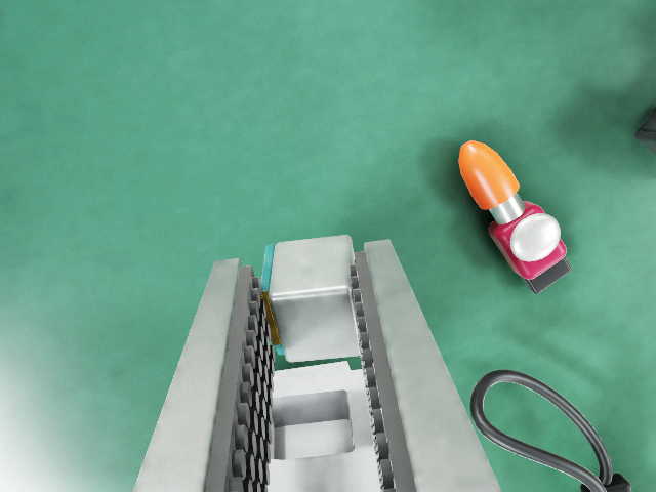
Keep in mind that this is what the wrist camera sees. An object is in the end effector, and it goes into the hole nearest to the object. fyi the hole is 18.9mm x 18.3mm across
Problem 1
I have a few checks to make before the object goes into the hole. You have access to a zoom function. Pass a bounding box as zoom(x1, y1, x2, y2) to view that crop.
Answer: zoom(230, 172, 550, 492)
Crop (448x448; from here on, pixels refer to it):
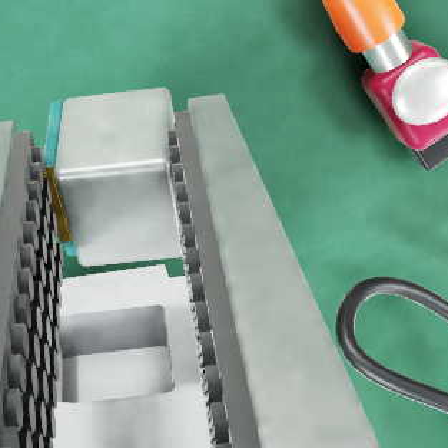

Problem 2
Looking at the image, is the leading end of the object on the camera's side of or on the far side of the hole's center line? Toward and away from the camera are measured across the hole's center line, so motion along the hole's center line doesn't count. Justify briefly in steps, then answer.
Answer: Leading end at (128, 222), hole at (111, 352)
Gap along the axis ≈ 30.0 mm
Pushed straight in, it lands at (145, 366)
Its miss has a component of 19.5 px towards the camera
Scale that way ≈ 4.93 px/mm
Offset = 19.5 / 4.93 = 4.0 mm
So: Camera's side

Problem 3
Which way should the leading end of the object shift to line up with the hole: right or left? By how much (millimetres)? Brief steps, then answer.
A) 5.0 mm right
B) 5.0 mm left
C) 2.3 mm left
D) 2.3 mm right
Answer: Leading end at (128, 222), hole at (111, 352)
Gap along the axis ≈ 30.0 mm
Pushed straight in, it lands at (145, 366)
Its miss has a component of 31.6 px right
Scale that way ≈ 6.26 px/mm
Offset = 31.6 / 6.26 = 5.0 mm
So: B

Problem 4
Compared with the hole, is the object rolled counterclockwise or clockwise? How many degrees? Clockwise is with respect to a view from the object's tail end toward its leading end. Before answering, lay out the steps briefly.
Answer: Across its leading end, its midline runs from (70, 228) to (186, 216)
Matched to the hole, that would run from (70, 232) to (185, 213)
So it's rolled about 5° clockwise
So: Clockwise, 5°

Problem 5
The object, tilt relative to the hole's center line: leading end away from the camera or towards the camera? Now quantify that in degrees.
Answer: Away, 4°

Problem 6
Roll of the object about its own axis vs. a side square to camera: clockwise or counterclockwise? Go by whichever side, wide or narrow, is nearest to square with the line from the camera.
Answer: Clockwise

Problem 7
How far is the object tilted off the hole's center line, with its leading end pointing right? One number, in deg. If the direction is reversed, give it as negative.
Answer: 4

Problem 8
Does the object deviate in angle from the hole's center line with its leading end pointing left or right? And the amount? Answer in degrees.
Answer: Right, 4°

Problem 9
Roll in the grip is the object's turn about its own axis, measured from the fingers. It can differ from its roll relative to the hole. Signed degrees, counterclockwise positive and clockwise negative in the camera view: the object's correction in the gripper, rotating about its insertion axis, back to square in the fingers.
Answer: 5°
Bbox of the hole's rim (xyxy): [52, 304, 175, 405]
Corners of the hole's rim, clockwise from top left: (53, 316), (163, 304), (175, 391), (52, 405)
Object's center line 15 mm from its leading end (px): (109, 140)
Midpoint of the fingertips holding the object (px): (113, 196)
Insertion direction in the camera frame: [0.08, 0.83, 0.55]
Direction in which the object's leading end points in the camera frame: [0.15, 0.78, 0.60]
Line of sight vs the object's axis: 45°
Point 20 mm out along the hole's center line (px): (97, 260)
